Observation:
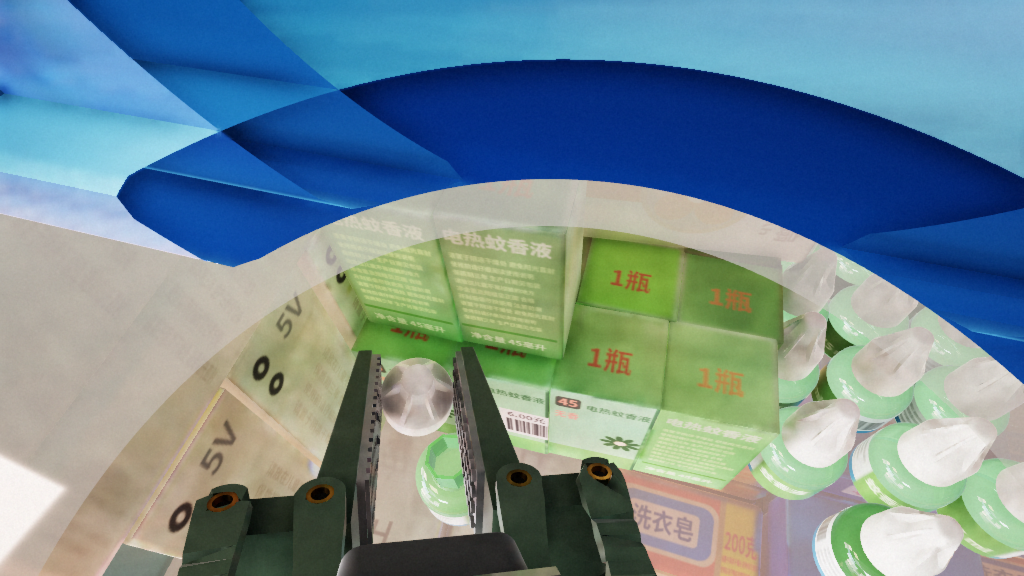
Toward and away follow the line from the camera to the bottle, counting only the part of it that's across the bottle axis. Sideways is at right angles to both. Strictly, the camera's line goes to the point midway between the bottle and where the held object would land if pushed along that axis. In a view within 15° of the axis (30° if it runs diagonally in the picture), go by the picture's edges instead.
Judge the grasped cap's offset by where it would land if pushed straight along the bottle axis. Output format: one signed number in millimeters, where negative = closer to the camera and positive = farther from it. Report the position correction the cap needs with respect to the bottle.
-8
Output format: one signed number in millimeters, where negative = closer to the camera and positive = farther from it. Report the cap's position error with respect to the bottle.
8
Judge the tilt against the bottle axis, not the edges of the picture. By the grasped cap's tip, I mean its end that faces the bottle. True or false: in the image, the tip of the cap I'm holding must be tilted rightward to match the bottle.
True
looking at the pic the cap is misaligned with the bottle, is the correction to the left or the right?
to the right
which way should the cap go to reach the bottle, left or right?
right
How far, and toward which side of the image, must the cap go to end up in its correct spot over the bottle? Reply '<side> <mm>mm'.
right 1mm
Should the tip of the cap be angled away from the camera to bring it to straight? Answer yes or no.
no
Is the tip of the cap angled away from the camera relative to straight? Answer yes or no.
yes
